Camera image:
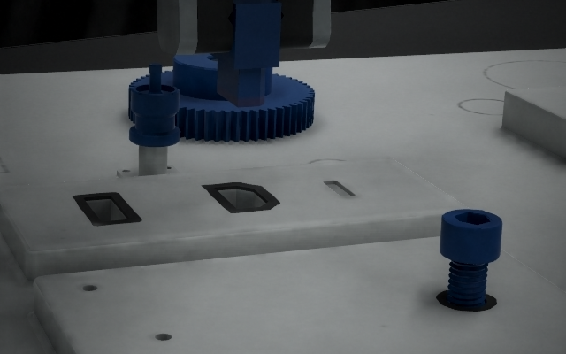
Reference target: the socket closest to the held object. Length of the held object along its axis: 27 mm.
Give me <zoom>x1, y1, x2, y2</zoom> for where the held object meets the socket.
<zoom>120, 0, 450, 330</zoom>
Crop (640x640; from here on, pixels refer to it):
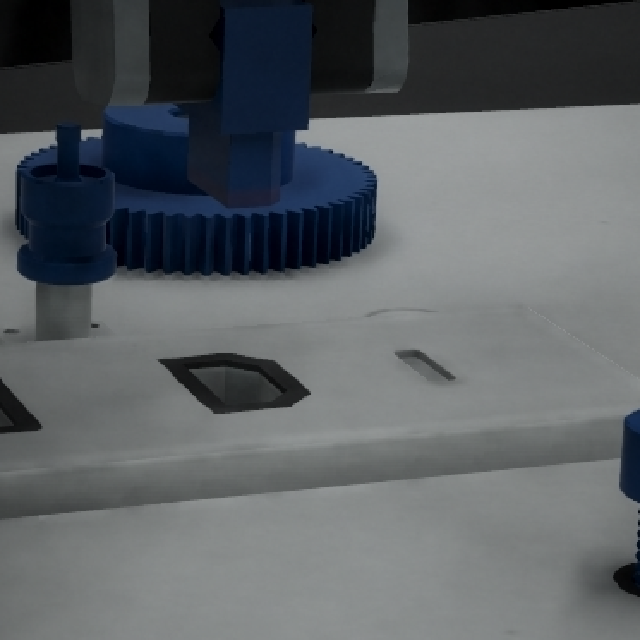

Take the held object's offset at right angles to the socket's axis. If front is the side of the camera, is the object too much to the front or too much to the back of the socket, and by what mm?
Too much to the back, 3.3 mm.

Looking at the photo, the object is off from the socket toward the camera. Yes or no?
No

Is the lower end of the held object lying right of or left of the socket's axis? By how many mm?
Left, 1.1 mm

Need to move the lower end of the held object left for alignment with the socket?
No

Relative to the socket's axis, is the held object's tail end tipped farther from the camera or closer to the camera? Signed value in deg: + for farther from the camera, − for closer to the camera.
1

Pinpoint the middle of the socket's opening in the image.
(238, 381)

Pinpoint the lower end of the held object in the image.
(235, 192)

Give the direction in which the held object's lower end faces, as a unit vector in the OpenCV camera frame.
[-0.03, 0.96, 0.29]

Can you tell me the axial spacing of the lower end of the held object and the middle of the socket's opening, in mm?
25.4 mm

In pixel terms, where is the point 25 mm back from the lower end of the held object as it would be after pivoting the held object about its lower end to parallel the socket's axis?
(240, 6)

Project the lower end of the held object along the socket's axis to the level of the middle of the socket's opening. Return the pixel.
(230, 373)
